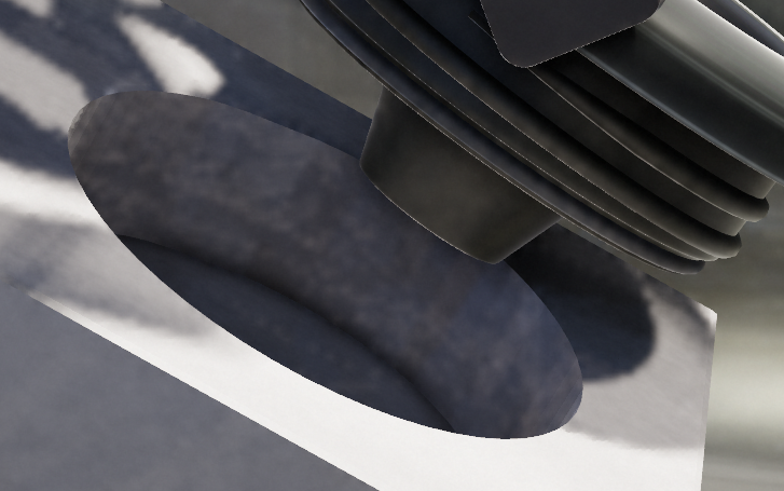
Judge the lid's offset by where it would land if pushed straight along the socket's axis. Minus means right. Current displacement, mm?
-9 mm
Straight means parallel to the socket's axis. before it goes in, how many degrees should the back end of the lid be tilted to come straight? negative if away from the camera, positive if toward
+11°
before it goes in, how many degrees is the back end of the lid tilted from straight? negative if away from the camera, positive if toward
-11°
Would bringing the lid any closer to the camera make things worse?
No
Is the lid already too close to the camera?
No
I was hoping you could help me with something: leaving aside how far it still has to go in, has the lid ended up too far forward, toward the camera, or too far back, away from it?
back
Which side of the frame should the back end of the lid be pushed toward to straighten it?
Left
